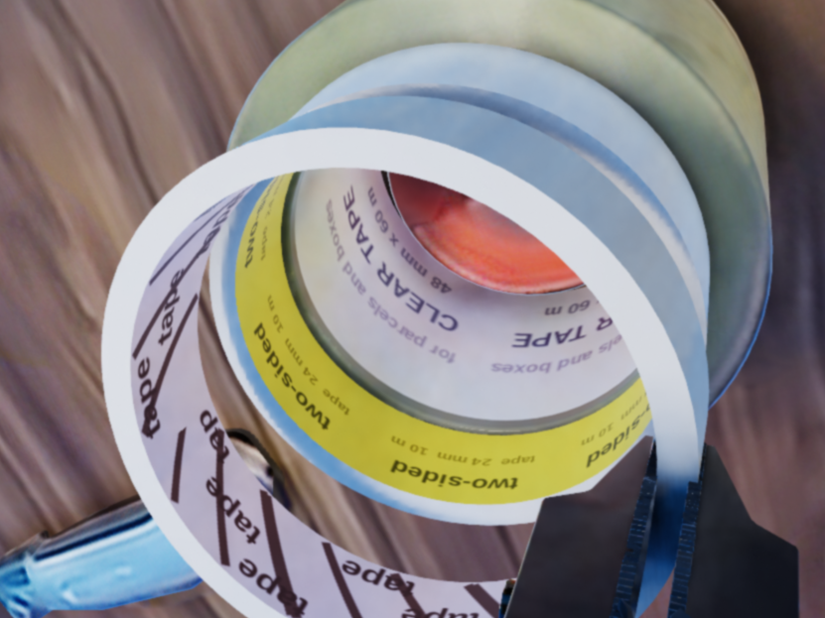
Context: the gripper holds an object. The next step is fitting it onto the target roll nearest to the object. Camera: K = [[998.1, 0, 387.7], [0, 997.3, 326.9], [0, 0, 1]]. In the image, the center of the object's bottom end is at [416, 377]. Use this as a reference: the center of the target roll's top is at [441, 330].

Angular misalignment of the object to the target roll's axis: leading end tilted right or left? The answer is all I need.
right
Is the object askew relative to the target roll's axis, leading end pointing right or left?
right
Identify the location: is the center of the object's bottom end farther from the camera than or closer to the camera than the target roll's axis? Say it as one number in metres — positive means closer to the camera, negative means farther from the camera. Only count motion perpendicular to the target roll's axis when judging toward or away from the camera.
0.0010
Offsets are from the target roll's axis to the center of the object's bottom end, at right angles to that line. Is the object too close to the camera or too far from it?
Too close
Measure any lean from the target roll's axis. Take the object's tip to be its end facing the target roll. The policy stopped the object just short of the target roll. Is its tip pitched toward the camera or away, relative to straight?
Its tip is pitched away from the camera.
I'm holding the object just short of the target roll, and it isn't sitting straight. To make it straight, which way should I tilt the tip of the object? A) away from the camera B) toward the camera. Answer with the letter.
B
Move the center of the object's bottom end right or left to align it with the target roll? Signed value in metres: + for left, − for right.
-0.0005
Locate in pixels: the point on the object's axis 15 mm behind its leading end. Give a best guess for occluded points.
[386, 417]
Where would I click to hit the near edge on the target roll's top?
[547, 108]
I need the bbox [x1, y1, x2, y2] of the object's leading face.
[171, 96, 709, 605]
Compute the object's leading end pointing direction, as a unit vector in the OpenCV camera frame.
[0.34, -0.39, 0.86]
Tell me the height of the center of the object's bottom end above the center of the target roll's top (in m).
0.0175
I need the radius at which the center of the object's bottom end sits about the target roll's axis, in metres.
0.0012
